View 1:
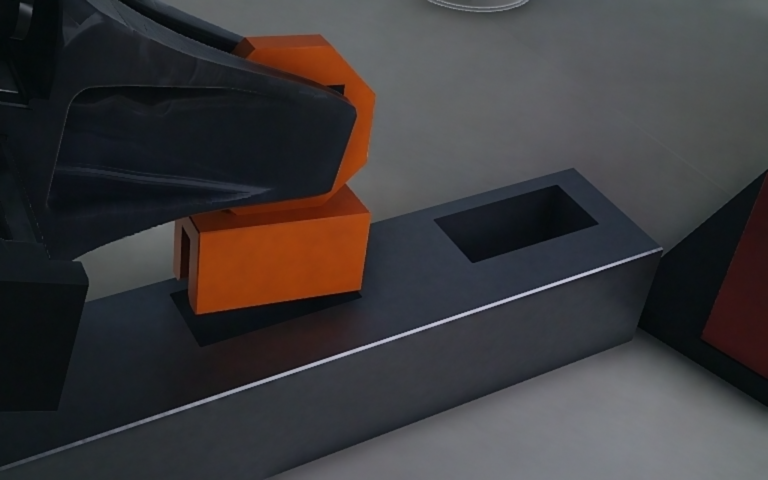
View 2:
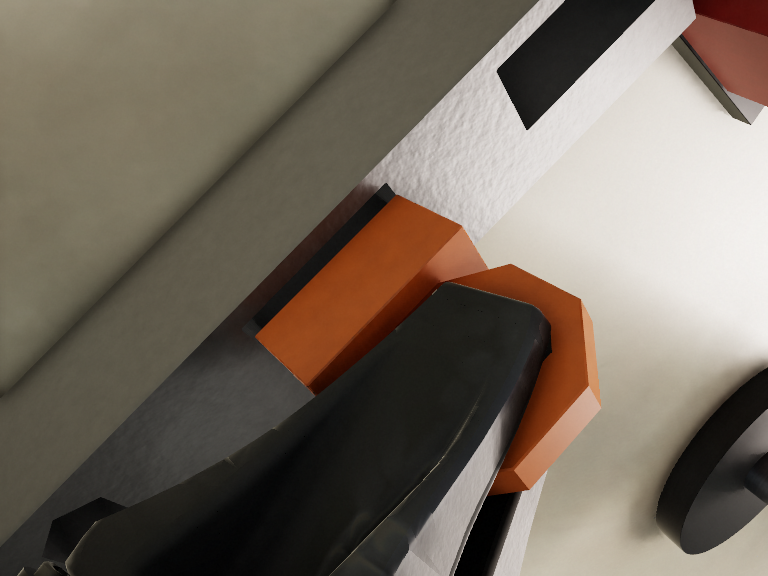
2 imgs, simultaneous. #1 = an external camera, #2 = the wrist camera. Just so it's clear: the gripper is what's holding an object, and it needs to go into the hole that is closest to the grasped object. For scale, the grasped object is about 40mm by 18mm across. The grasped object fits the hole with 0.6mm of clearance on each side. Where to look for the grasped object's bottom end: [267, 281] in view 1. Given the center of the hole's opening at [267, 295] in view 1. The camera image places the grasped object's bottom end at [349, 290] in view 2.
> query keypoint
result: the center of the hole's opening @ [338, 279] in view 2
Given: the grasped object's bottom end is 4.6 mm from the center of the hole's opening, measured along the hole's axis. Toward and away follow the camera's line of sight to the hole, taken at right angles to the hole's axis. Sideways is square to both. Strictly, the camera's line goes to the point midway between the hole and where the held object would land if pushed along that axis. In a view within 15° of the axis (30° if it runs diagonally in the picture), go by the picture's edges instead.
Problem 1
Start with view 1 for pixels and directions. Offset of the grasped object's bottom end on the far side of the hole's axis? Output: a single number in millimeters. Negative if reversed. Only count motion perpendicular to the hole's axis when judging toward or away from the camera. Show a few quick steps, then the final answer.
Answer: View 1: leading end at [267, 281], hole at [267, 295]
View 2: leading end at [349, 290], hole at [338, 279]
Let g be the gap along the axis, d the offset away from view 1's camera, and s the offset to the right in view 1
s ≈ 0.0 mm
In view 1 it looks 3.3 mm out along the axis: 0.73 g + 0.68 d = 3.3
In view 2 it looks 3.3 mm out along the axis: 0.7 g - 0.64 d + 0.31 s = 3.3
Solving: g = 4.6 mm, d = -0.1 mm
Answer: -0.1

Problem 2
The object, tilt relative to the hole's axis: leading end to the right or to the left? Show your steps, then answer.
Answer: Leading end at [267, 281]
50 mm back along its center line: [285, 82]
If it were straight, that would be at [274, 98]
The difference has a component of 9.9 px to the right
At about 4.88 px/mm, that's 9.9 / 4.88 = 2.0 mm
Its back end leans asin(2.0 / 50) = 2° that way, so its leading end points to the left
Answer: left

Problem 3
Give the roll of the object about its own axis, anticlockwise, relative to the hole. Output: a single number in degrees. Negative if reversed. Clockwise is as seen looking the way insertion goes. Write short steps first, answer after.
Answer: Across its leading end, its midline runs from [183, 293] to [345, 270]
Matched to the hole, that would run from [186, 297] to [342, 266]
So it's rolled about 5° clockwise
Answer: -5

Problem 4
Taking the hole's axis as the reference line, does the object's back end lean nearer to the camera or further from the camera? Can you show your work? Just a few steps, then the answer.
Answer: If it were straight, the object would be seen about 48° from end-on
It's seen about 57° from end-on
Its back end leans 57 - 48 = 9° further from the camera, so its leading end points nearer to the camera
Answer: further
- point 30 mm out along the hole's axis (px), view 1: [270, 194]
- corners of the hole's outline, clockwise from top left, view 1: [169, 293], [326, 249], [362, 297], [200, 347]
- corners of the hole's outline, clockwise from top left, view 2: [386, 182], [426, 233], [293, 369], [240, 329]
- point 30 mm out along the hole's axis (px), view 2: [421, 360]
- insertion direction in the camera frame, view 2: [-0.54, -0.50, 0.67]
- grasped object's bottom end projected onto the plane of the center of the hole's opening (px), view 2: [338, 279]
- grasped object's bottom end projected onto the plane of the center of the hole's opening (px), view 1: [266, 295]
